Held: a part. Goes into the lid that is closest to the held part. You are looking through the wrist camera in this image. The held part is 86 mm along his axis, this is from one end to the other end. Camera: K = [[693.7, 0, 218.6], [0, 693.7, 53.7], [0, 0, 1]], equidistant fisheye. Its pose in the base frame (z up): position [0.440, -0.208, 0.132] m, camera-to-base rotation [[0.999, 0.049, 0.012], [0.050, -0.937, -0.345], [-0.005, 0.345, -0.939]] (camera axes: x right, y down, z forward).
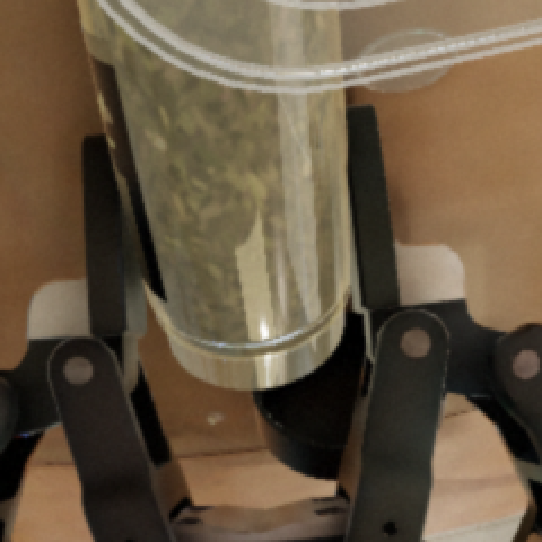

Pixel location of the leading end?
x=255, y=323

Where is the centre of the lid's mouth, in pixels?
x=350, y=373

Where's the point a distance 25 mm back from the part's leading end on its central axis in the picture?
x=242, y=233

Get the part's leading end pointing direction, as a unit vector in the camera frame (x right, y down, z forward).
[0.13, 0.91, 0.39]

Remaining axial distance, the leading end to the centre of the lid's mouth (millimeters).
16.1 mm

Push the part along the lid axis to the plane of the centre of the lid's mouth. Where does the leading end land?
x=262, y=373

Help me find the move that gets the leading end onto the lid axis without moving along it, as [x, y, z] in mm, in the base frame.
[19.3, 3.5, 3.3]

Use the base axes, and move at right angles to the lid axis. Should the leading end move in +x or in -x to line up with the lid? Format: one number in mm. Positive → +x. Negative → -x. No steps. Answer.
19.3

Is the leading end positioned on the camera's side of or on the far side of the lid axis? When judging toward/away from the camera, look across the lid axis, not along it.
Far side

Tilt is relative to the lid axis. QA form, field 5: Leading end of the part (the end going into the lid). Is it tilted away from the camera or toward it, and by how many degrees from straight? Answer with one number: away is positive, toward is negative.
4°

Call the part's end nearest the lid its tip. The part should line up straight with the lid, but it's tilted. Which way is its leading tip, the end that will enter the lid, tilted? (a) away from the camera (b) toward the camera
a

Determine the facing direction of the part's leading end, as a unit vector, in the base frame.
[0.18, -0.98, -0.05]

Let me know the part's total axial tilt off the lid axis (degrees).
4
